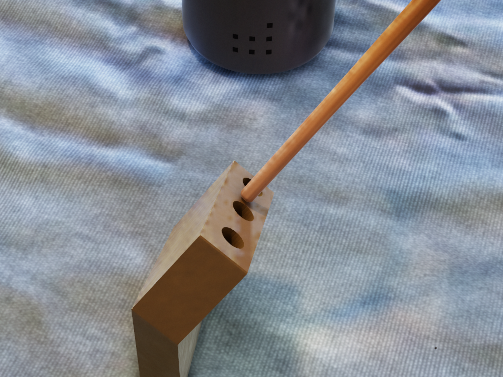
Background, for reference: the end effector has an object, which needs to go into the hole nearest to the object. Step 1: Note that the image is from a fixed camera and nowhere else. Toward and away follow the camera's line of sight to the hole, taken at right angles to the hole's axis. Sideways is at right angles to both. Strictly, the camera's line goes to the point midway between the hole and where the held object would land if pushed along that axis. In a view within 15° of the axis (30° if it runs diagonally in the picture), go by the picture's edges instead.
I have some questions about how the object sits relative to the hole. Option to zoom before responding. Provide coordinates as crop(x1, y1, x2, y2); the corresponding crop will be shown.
crop(210, 140, 310, 240)
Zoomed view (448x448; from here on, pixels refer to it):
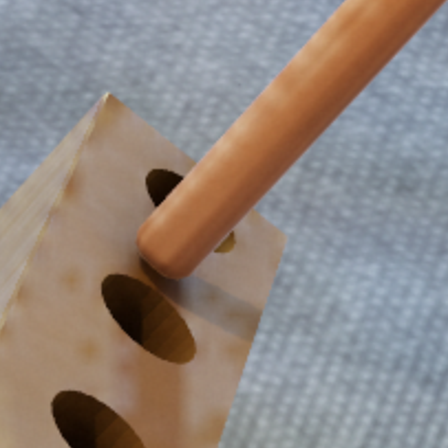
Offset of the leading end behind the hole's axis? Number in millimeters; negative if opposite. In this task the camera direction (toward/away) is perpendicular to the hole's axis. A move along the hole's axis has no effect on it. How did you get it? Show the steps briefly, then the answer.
Leading end at [153, 264], hole at [148, 318]
Gap along the axis ≈ 0.7 mm
Pushed straight in, it lands at [148, 269]
Its miss has a component of 35.4 px away from the viewer
Scale that way ≈ 5.31 px/mm
Offset = 35.4 / 5.31 = 6.7 mm
Final answer: 6.7
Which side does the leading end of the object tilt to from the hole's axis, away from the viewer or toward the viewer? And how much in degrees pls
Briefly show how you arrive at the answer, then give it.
If it were straight, the object would be seen about 65° from end-on
It's seen about 81° from end-on
Its back end leans 81 - 65 = 16° away from the viewer, so its leading end points toward the viewer
Final answer: Toward, 16 deg
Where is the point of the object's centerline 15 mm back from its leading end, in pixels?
[277, 129]
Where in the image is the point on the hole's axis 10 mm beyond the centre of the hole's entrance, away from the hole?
[226, 235]
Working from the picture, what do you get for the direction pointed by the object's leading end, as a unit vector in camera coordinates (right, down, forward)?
[-0.67, 0.73, 0.15]
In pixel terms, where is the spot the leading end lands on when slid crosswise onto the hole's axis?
[154, 312]
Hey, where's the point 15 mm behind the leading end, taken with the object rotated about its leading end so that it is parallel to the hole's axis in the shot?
[269, 140]
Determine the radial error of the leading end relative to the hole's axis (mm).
7.2 mm
